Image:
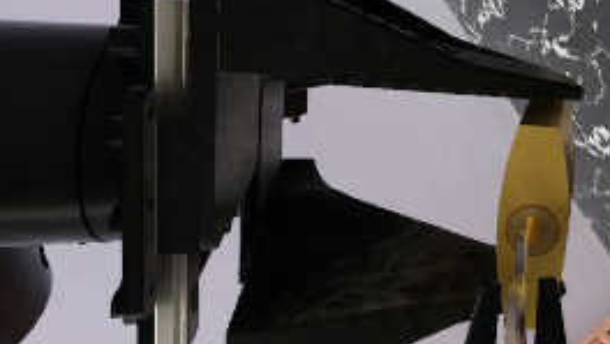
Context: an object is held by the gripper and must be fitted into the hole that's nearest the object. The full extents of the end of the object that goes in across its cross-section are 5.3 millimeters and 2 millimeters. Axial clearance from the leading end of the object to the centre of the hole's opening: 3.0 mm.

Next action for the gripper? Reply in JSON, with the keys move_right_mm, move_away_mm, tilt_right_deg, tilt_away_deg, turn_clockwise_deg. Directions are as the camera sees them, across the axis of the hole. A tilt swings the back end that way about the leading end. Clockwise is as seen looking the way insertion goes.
{"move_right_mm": 1.7, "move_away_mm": 0.1, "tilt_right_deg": -6, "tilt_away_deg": -5, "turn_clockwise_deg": 9}
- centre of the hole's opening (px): (532, 230)
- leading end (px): (522, 235)
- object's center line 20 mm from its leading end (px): (519, 297)
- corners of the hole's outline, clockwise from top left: (527, 216), (538, 217), (536, 244), (525, 244)
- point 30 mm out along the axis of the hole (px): (513, 312)
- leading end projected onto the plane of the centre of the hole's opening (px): (524, 228)
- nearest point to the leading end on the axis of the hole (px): (530, 237)
